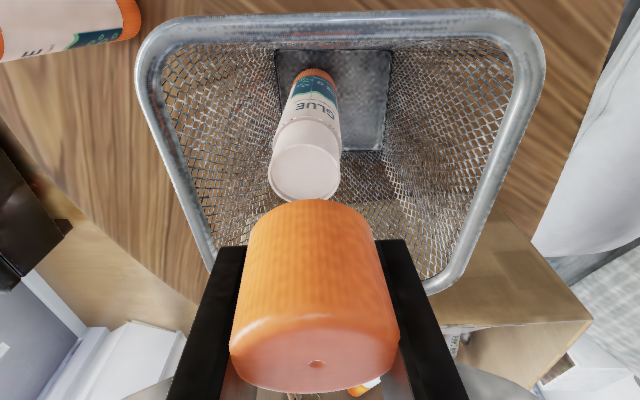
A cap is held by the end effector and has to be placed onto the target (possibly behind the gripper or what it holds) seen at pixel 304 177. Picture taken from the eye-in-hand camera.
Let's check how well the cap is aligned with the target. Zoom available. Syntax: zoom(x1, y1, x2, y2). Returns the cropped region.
zoom(150, 30, 520, 400)
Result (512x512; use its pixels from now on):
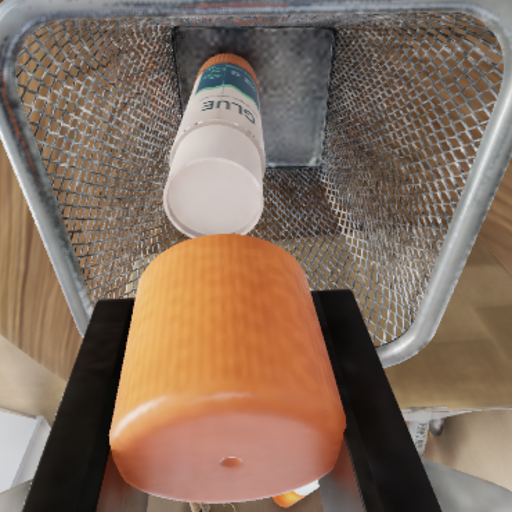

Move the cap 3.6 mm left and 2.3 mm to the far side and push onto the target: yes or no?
No. Tilt the cap's back end 4 degrees left, pivoting on its leading end. Then make that move, and guide it straight on.
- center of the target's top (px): (213, 203)
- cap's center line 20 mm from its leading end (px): (229, 423)
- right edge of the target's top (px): (263, 208)
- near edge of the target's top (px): (216, 157)
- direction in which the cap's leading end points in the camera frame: [-0.06, -0.61, 0.79]
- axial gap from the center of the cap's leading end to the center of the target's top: 32.8 mm
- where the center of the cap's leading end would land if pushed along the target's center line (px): (229, 196)
